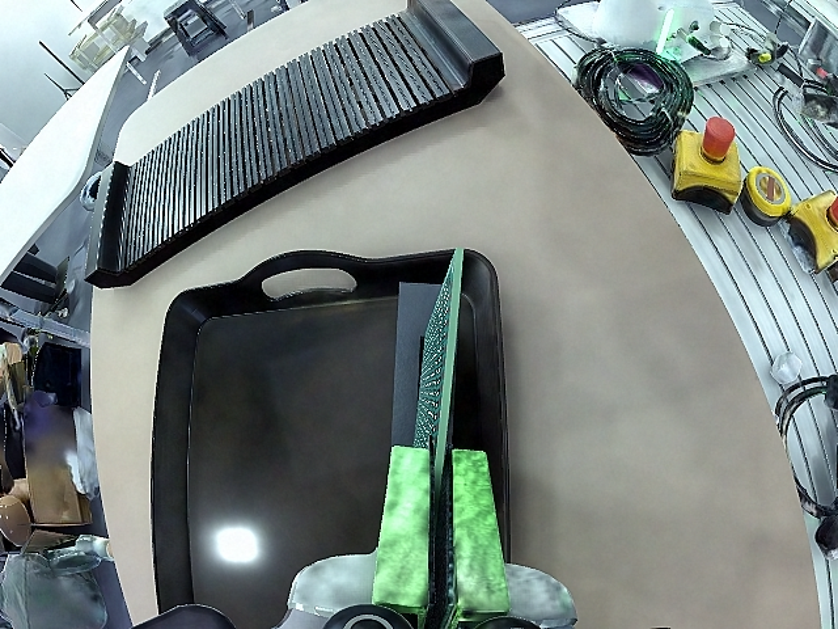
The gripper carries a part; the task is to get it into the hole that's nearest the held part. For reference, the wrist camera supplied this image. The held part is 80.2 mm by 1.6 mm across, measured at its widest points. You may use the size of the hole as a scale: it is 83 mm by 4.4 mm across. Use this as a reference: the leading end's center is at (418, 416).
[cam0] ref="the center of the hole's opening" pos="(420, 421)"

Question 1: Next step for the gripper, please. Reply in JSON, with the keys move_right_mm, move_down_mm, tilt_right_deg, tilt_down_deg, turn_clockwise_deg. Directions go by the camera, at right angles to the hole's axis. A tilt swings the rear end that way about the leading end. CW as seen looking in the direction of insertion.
{"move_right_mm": 1.4, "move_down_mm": 2.6, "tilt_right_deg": 1, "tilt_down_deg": -1, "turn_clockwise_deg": -3}
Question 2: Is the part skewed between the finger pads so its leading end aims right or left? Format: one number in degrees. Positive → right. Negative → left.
-1
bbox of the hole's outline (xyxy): [412, 336, 429, 505]
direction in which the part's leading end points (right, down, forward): [-0.04, 0.19, 0.98]
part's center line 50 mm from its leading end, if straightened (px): (425, 423)
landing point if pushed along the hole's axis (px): (418, 416)
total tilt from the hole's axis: 1°
